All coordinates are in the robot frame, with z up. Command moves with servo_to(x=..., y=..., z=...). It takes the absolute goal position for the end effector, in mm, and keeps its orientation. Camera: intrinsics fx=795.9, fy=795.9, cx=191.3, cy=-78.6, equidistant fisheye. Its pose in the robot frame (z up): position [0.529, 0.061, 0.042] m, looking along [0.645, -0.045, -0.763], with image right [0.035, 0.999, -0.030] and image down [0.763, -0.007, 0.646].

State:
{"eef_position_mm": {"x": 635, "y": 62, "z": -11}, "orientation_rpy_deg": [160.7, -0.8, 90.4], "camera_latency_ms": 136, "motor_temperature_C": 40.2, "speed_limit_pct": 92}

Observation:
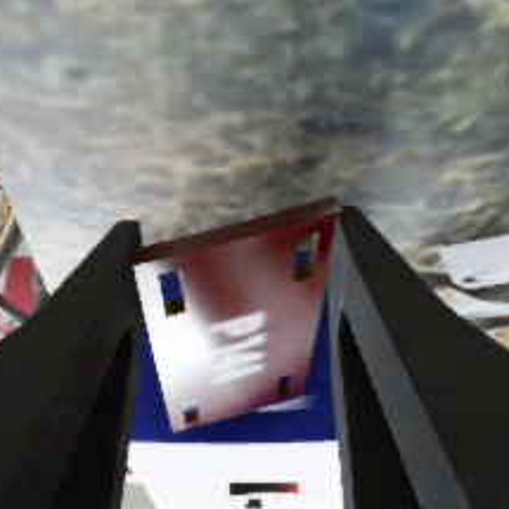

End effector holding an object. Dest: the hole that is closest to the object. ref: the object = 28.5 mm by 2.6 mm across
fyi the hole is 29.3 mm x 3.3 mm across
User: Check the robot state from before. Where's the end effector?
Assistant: {"x": 635, "y": 62, "z": -11}
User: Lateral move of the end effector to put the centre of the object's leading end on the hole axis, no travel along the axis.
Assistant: servo_to(x=635, y=65, z=-13)
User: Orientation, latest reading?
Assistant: [160.7, -0.8, 90.4]
